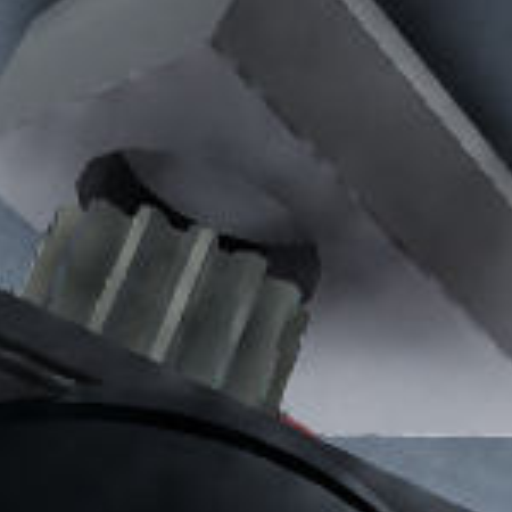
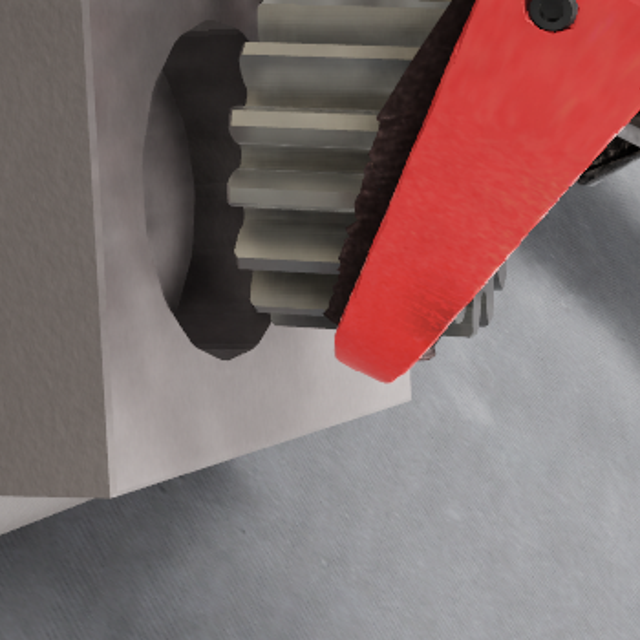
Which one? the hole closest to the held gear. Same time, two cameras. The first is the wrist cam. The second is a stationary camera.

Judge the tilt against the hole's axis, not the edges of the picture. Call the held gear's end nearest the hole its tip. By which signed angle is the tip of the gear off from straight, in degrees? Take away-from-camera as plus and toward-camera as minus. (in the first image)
-7.3°

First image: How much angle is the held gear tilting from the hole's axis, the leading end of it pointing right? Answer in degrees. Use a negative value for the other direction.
-3.2

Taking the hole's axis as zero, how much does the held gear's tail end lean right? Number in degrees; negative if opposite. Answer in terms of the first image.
+3.2

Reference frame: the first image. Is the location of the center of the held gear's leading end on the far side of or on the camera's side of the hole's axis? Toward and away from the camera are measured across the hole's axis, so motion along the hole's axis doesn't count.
camera's side

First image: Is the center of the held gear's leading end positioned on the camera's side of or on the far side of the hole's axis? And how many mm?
camera's side, 5 mm
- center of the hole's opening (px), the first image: (194, 237)
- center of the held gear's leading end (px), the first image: (177, 271)
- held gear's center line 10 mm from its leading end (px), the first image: (153, 329)
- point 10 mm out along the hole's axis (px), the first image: (171, 286)
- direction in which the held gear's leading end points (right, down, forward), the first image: [0.38, -0.85, 0.35]
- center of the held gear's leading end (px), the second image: (283, 155)
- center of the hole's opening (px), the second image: (225, 191)
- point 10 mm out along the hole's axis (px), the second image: (296, 188)
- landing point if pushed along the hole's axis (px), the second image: (213, 158)
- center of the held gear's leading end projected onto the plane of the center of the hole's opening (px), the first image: (201, 223)

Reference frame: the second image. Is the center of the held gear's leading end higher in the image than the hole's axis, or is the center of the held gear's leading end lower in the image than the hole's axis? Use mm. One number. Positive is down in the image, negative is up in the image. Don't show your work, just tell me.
-4

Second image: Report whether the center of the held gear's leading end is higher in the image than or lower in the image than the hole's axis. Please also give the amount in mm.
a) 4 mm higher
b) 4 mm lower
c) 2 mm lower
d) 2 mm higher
a
